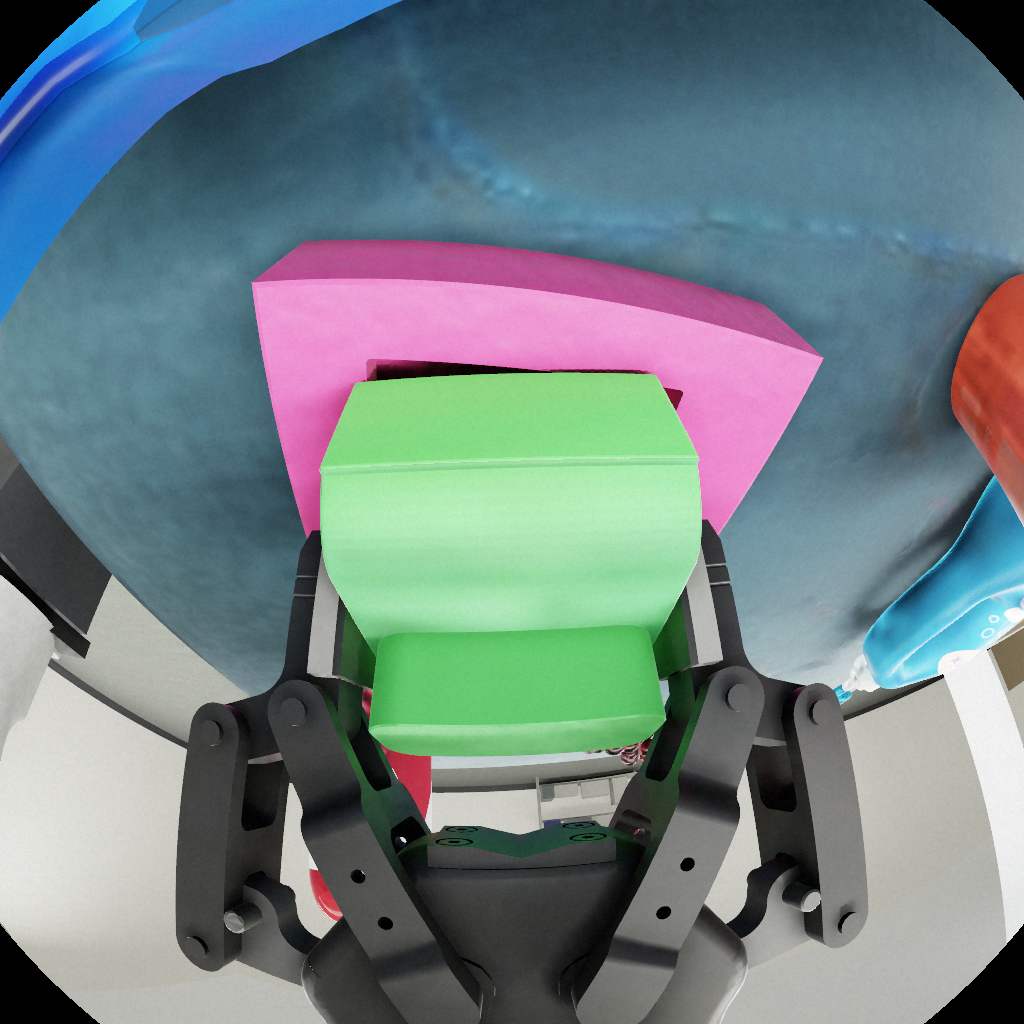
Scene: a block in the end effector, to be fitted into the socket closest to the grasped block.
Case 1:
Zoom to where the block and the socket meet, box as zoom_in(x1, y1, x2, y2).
zoom_in(200, 240, 750, 790)
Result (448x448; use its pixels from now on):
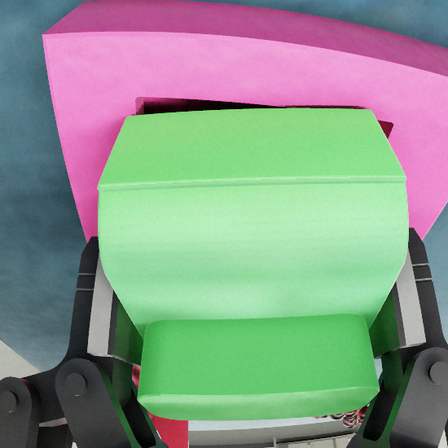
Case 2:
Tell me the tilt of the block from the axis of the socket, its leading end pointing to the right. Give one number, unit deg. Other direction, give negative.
+1
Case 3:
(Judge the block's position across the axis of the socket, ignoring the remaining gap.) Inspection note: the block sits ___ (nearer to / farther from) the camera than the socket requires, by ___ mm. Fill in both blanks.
Nearer to, 2.8 mm
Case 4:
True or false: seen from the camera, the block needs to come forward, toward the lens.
False
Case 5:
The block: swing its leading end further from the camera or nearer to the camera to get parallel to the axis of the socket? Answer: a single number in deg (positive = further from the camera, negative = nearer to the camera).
0
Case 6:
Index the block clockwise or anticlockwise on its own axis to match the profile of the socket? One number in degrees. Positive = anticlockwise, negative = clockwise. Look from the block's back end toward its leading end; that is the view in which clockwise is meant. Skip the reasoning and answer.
-9
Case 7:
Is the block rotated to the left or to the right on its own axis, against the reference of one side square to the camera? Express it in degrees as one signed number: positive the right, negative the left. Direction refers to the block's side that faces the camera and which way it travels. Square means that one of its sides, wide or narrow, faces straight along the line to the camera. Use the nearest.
+1
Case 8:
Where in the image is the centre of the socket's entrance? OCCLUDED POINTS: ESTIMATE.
[253, 202]
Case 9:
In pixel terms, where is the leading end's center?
[251, 200]
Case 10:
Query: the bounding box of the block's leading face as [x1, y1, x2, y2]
[124, 109, 373, 264]
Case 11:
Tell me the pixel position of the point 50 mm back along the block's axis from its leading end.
[258, 364]
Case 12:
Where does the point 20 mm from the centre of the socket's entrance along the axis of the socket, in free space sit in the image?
[257, 255]
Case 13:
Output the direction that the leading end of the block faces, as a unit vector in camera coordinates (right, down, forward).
[-0.03, -0.74, 0.68]
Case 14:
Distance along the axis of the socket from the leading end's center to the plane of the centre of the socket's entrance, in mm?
1.8 mm
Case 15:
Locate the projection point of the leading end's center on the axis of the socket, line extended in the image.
[253, 207]
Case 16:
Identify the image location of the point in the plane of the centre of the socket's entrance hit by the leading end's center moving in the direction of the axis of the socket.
[250, 196]
